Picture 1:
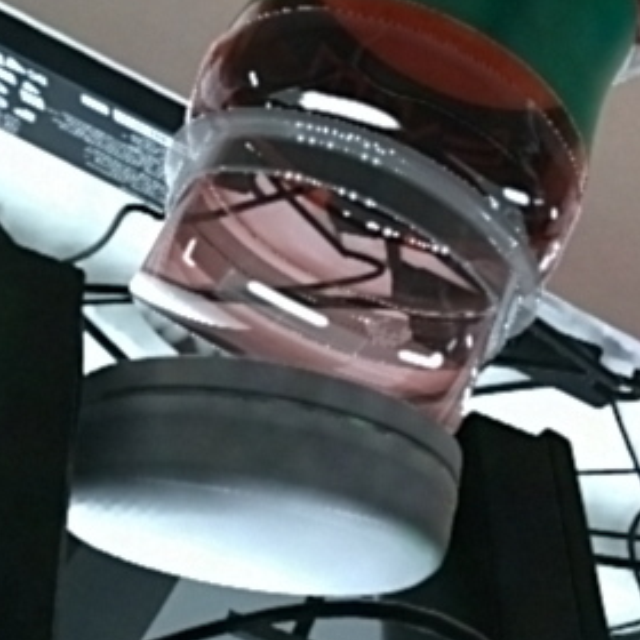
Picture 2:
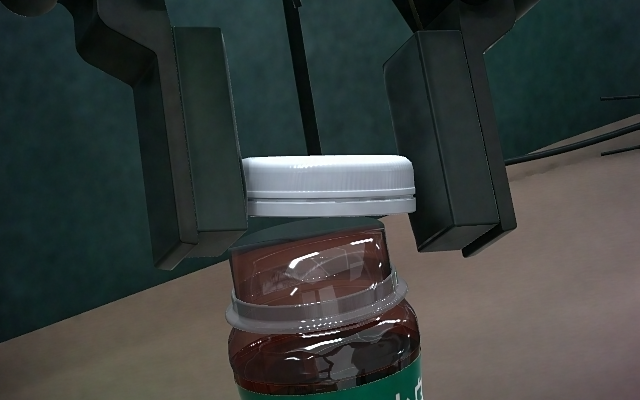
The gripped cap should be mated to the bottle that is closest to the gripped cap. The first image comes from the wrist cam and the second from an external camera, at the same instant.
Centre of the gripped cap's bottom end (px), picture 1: [264, 433]
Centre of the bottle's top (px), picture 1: [293, 360]
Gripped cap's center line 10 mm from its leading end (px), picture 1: [248, 529]
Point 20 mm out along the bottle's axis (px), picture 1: [210, 544]
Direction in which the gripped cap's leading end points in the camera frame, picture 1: [0.13, -0.90, 0.42]
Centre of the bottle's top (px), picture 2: [305, 238]
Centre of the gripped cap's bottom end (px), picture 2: [323, 212]
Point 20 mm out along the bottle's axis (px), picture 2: [291, 150]
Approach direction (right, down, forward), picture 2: [0.15, 0.96, 0.23]
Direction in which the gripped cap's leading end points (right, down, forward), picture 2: [0.02, 1.00, 0.04]
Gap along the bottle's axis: 6.1 mm
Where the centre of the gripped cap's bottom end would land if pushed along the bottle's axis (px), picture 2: [328, 239]
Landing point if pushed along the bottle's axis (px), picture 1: [288, 381]
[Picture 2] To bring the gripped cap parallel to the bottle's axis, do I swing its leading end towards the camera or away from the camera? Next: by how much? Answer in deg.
Away, 11.0 degrees
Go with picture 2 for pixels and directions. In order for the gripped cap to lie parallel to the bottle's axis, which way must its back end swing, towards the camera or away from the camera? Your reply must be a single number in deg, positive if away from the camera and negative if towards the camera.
-11.0
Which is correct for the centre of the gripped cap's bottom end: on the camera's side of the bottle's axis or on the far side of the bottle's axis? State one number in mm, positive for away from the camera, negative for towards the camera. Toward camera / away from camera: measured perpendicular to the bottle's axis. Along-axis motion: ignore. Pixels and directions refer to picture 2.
-4.4
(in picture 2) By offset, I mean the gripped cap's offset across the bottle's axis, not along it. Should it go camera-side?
No.
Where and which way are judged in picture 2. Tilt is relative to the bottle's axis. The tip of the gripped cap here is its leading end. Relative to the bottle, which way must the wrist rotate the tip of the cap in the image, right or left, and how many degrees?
Right, 8.3 degrees
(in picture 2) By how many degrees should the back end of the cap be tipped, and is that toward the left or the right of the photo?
8.3°, toward the left.
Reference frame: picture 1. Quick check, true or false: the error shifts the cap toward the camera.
False
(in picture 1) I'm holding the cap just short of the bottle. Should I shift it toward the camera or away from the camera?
I should shift it toward the camera.
